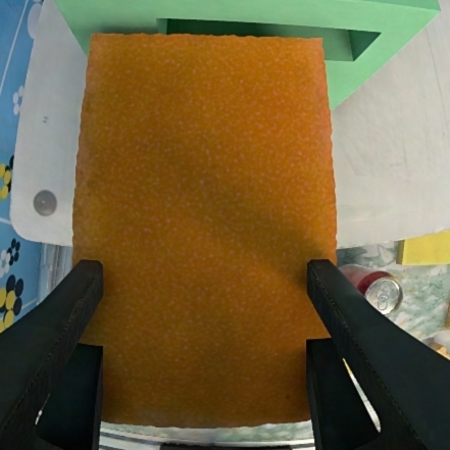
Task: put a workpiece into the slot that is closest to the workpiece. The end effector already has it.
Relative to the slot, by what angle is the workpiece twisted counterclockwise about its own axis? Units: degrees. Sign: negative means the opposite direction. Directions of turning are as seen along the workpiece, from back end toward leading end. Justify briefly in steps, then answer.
Across its leading end, its midline runs from (100, 46) to (312, 50)
Matched to the slot, that would run from (99, 45) to (311, 51)
So it's rolled about 1° counterclockwise
=> 1

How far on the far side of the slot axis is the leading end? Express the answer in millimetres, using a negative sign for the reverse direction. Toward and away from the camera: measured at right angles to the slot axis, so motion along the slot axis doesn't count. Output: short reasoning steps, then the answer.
Leading end at (206, 47), slot at (268, 42)
Gap along the axis ≈ 2.6 mm
Pushed straight in, it lands at (206, 40)
Its miss has a component of 2.3 px toward the camera
Scale that way ≈ 1.5 px/mm
Offset = 2.3 / 1.5 = 1.5 mm
=> -1.5

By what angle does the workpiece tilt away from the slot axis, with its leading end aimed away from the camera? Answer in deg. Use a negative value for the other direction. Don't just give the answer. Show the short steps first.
If it were straight, the workpiece would be seen about 63° from end-on
It's seen about 67° from end-on
Its back end leans 67 - 63 = 4° away from the camera, so its leading end points toward the camera
=> -4
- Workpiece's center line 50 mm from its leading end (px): (204, 216)
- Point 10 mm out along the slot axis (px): (269, 71)
